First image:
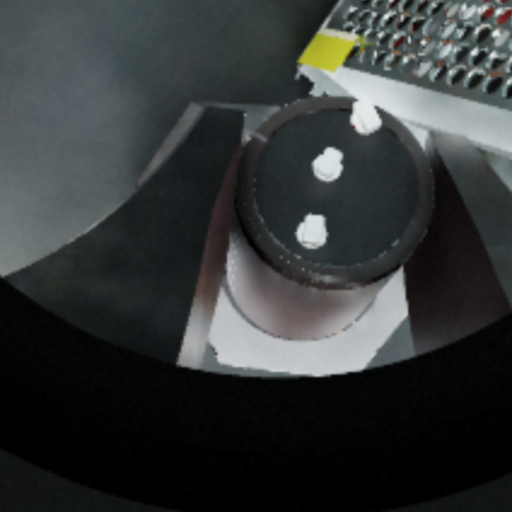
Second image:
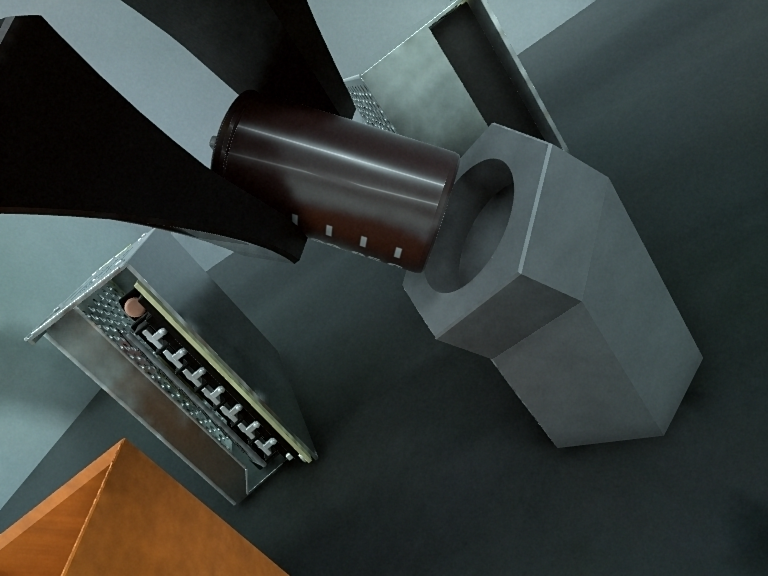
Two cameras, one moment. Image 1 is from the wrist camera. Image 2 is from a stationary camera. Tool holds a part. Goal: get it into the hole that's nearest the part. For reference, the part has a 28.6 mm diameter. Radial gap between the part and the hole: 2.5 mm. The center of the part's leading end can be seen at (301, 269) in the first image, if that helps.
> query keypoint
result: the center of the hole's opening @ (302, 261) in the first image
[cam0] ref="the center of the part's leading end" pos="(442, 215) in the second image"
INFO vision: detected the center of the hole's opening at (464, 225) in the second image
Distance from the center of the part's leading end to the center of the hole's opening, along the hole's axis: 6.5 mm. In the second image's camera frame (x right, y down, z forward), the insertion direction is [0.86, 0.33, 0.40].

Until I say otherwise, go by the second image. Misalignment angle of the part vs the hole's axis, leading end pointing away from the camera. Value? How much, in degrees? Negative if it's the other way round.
-25

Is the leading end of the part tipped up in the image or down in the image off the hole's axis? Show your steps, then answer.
Leading end at (442, 215)
50 mm back along its center line: (236, 150)
If it were straight, that would be at (229, 116)
The difference has a component of 31.2 px down in the image
At about 4.77 px/mm, that's 31.2 / 4.77 = 6.5 mm
Its rear end leans asin(6.5 / 50) = 7° that way, so its leading end points up in the image
Answer: Up
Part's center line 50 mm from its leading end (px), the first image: (337, 184)
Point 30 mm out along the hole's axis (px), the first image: (304, 296)
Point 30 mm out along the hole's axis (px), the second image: (351, 172)
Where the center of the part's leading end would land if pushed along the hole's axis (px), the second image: (464, 226)
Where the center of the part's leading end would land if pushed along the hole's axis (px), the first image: (300, 262)
